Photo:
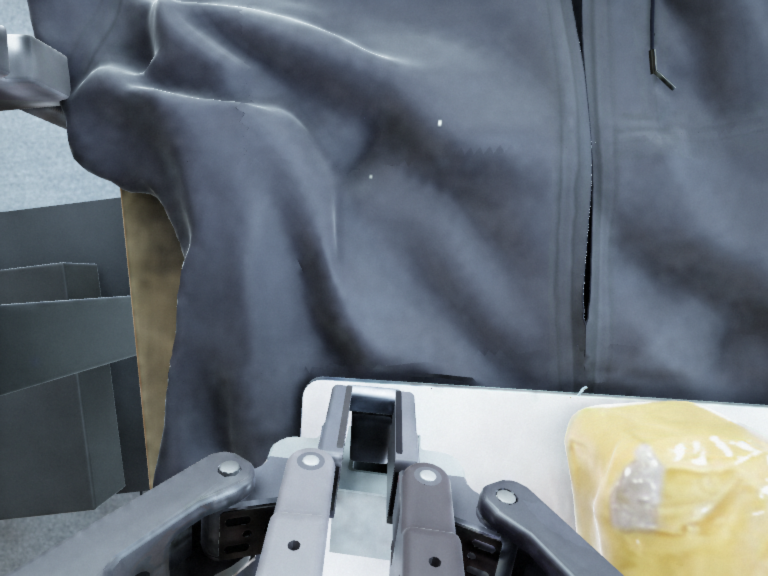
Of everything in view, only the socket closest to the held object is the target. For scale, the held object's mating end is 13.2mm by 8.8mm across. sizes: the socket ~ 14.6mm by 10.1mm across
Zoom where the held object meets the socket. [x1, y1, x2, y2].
[320, 370, 440, 490]
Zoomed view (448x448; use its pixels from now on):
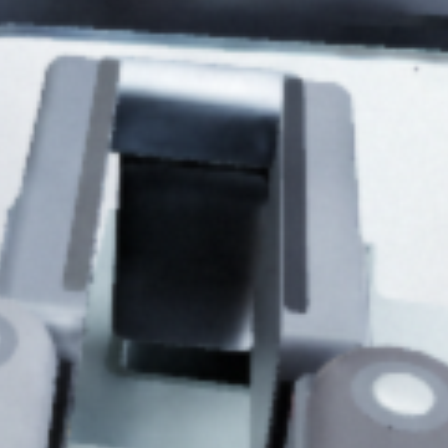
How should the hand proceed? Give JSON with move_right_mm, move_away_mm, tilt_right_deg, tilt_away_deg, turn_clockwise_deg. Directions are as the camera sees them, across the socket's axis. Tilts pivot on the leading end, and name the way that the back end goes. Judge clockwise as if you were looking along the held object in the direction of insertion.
{"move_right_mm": 2.1, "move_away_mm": 0.1, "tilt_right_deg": 1, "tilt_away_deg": -2, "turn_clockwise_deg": 3}
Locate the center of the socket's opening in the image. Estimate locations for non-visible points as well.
(204, 342)
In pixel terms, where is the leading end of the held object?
(182, 322)
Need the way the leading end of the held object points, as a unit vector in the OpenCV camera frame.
[-0.08, 0.94, 0.34]
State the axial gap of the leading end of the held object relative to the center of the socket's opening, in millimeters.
2.1 mm
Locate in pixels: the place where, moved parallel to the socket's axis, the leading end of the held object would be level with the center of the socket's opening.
(181, 341)
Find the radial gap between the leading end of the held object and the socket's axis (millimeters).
2.1 mm
